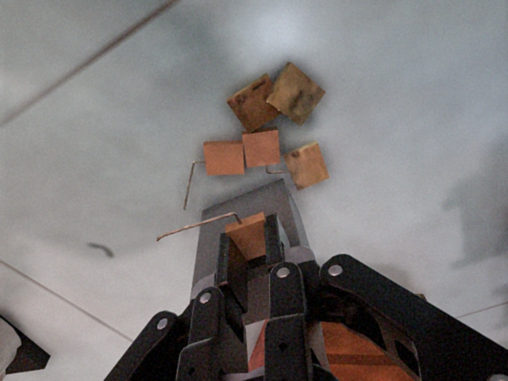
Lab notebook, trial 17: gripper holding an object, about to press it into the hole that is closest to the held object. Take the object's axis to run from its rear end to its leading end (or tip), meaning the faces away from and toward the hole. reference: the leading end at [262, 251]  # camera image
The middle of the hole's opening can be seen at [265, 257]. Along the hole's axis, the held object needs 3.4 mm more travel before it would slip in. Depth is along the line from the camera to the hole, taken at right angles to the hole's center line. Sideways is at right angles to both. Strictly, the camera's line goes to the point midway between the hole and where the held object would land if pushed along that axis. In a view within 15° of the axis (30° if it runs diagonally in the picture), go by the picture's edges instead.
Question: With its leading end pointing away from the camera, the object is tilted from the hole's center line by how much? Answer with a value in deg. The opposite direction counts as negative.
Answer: 3

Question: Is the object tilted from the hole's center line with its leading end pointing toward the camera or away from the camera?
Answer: Away

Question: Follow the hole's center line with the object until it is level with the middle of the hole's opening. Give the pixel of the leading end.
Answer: [265, 255]

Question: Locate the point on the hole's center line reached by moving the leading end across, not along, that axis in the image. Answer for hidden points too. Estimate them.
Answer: [263, 253]

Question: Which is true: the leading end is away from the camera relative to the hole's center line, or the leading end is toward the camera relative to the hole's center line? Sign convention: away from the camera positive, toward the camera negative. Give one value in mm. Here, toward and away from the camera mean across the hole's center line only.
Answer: 2

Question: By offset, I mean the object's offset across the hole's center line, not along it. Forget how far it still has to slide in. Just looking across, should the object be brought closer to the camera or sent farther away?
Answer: closer

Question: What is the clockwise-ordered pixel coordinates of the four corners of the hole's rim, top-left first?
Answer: [245, 258], [285, 244], [287, 256], [245, 270]

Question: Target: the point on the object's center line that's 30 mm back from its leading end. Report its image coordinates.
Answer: [239, 215]

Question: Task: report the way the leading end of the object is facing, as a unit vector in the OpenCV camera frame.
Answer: [0.38, 0.71, 0.59]

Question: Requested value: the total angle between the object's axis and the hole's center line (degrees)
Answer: 3 degrees
